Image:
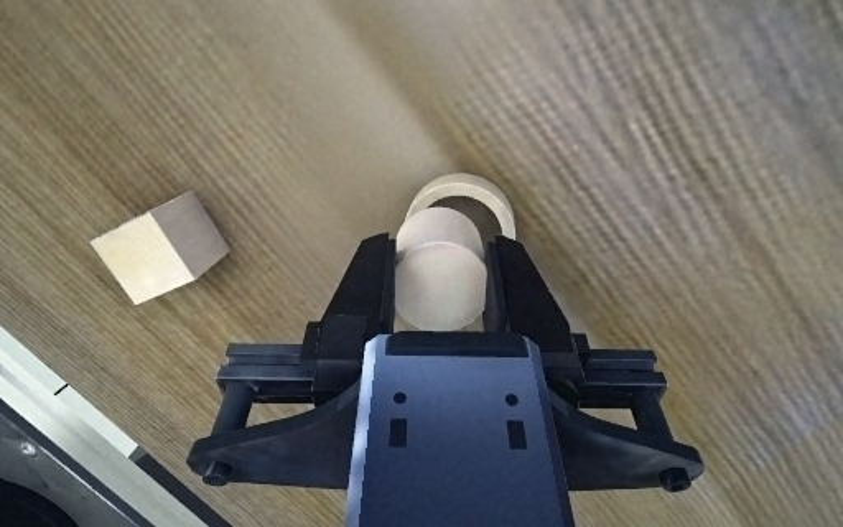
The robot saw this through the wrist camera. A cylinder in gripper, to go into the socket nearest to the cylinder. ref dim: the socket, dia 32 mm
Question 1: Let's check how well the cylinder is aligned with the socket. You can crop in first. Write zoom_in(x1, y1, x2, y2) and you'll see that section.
zoom_in(330, 140, 530, 340)
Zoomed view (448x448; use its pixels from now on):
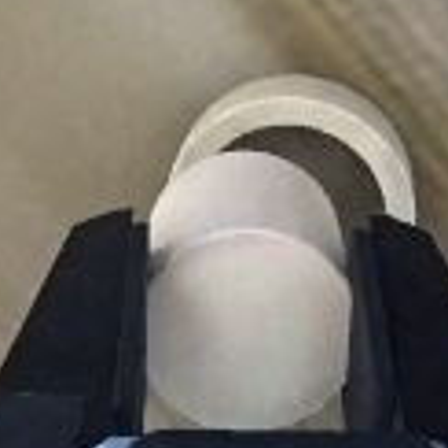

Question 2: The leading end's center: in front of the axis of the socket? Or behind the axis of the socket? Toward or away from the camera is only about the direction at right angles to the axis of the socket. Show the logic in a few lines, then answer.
Leading end at (242,242), socket at (287,221)
Gap along the axis ≈ 16.5 mm
Pushed straight in, it lands at (252,204)
Its miss has a component of 9.0 px toward the viewer
Scale that way ≈ 5.68 px/mm
Offset = 9.0 / 5.68 = 1.6 mm
Answer: in front

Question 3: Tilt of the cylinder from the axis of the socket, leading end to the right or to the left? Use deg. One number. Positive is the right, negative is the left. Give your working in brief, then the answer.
Leading end at (242,242)
30 mm back along its center line: (247,333)
If it were straight, that would be at (219,331)
The difference has a component of 27.4 px to the right
At about 7.79 px/mm, that's 27.4 / 7.79 = 3.5 mm
Its tail end leans asin(3.5 / 30) = 7° that way, so its leading end points to the left
Answer: -7

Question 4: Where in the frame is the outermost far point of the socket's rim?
(267,309)

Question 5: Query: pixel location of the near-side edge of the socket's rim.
(308,127)

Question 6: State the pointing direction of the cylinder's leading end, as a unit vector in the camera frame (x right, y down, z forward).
[0.01, -0.41, 0.91]

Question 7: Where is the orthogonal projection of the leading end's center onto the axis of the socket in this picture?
(280,261)
